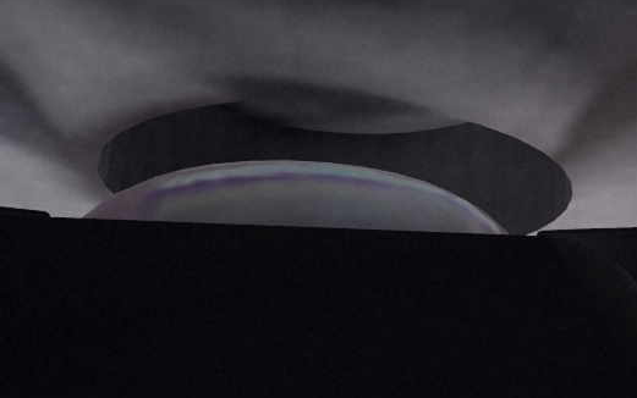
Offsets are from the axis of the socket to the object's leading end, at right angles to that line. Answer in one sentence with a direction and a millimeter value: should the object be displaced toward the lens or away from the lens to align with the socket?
It should be displaced 5.0 mm away from the lens.

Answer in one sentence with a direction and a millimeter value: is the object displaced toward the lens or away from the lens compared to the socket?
It is displaced 5.0 mm toward the lens.

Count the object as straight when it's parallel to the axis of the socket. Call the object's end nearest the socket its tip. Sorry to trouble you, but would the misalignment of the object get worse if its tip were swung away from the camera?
Yes

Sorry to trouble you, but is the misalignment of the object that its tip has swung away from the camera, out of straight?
Yes

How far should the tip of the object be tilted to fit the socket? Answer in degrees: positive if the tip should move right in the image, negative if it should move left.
+1.9°

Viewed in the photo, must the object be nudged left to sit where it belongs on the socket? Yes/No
No
